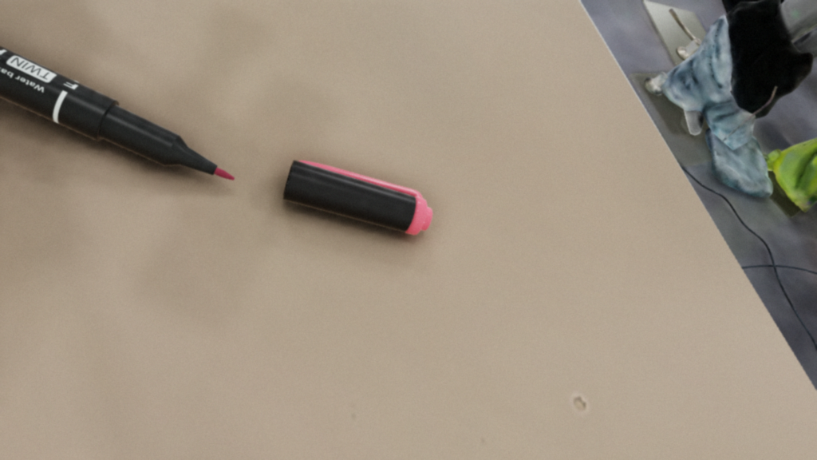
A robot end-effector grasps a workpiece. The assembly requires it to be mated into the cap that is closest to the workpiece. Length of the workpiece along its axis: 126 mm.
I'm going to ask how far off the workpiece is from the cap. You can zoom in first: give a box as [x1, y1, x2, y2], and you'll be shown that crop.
[130, 80, 360, 310]
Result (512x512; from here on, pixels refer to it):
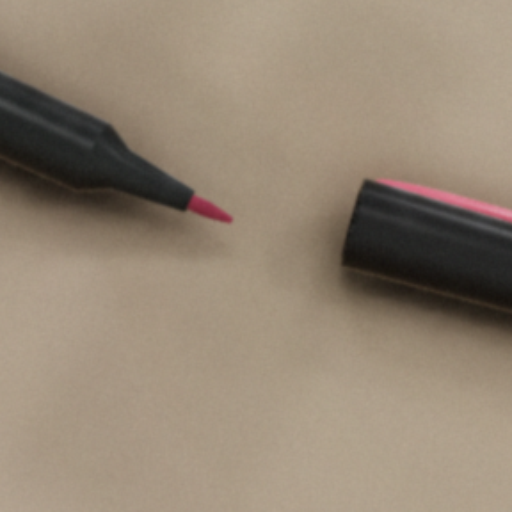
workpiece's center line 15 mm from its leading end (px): (101, 161)
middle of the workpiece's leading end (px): (232, 221)
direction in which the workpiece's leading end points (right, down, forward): [0.87, 0.41, 0.28]
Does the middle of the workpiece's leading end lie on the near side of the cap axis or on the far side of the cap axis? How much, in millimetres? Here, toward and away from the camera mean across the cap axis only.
Unclear from this view: probably between 16.0 mm to the near side and 5.0 mm to the far side. I'd look again from closer, or from another side.
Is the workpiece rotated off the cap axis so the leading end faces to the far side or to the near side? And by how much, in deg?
far side, 0.9°
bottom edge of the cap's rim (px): (341, 258)
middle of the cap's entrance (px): (351, 222)
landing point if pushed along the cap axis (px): (342, 251)
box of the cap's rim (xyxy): [341, 185, 361, 258]
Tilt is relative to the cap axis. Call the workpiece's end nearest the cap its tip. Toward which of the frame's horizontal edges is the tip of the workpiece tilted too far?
Toward the bottom edge
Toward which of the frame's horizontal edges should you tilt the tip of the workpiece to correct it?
Toward the top edge
